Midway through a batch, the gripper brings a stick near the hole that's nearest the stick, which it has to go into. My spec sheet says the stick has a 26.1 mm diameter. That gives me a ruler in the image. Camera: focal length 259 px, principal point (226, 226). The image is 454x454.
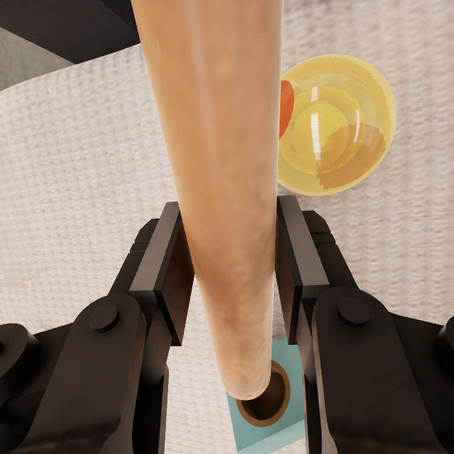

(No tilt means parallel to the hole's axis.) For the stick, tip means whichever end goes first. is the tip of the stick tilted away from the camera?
yes
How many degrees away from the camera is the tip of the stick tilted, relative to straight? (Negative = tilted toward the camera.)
19°
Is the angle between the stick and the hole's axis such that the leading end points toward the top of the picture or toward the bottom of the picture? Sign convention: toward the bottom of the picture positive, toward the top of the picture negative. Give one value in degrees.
18
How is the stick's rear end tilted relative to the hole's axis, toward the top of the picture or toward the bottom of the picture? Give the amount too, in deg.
up, 18°
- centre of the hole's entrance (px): (261, 390)
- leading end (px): (244, 371)
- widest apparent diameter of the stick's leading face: 54 px
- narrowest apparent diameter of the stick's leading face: 51 px
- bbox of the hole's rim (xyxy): [240, 363, 285, 420]
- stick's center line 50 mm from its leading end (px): (238, 313)
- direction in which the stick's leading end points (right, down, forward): [0.09, 0.79, 0.60]
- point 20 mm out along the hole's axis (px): (244, 377)
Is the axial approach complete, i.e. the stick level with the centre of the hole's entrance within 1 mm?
no
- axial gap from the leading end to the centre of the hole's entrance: 20 mm
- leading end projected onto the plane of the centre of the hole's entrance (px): (261, 384)
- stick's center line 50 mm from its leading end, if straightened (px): (186, 326)
